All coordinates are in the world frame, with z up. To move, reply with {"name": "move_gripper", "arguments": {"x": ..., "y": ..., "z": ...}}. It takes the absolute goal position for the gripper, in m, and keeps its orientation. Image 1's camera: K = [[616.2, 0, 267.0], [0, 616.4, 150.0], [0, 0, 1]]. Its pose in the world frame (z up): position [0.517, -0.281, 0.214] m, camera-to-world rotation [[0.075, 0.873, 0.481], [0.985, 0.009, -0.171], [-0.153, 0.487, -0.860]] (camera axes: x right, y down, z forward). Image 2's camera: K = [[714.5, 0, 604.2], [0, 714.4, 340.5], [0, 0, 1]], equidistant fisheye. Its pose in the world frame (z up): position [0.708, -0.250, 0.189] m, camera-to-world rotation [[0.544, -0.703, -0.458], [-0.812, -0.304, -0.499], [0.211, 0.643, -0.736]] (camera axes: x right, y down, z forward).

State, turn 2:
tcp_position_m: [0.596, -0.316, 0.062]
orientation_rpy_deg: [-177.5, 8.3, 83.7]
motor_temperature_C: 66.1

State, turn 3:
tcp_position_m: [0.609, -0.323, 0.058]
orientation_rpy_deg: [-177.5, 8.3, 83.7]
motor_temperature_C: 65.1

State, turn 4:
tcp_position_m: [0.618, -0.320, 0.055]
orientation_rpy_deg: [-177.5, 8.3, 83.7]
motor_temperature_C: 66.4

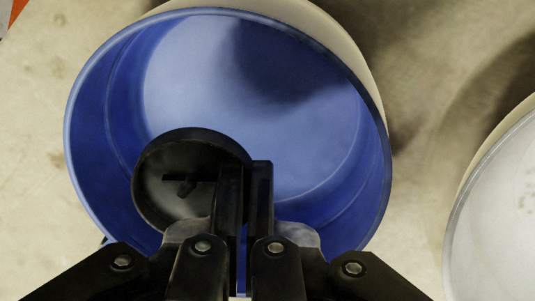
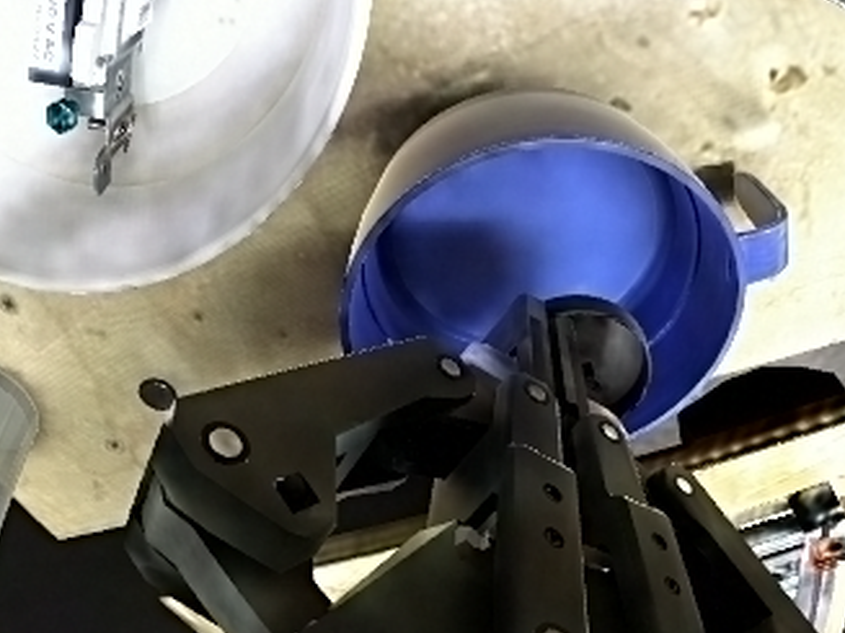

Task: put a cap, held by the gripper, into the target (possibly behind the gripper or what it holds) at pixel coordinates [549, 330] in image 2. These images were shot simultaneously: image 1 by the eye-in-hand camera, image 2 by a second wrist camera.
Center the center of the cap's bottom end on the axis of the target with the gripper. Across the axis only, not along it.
{"name": "move_gripper", "arguments": {"x": 0.619, "y": -0.313, "z": 0.055}}
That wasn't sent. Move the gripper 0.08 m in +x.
{"name": "move_gripper", "arguments": {"x": 0.698, "y": -0.320, "z": 0.055}}
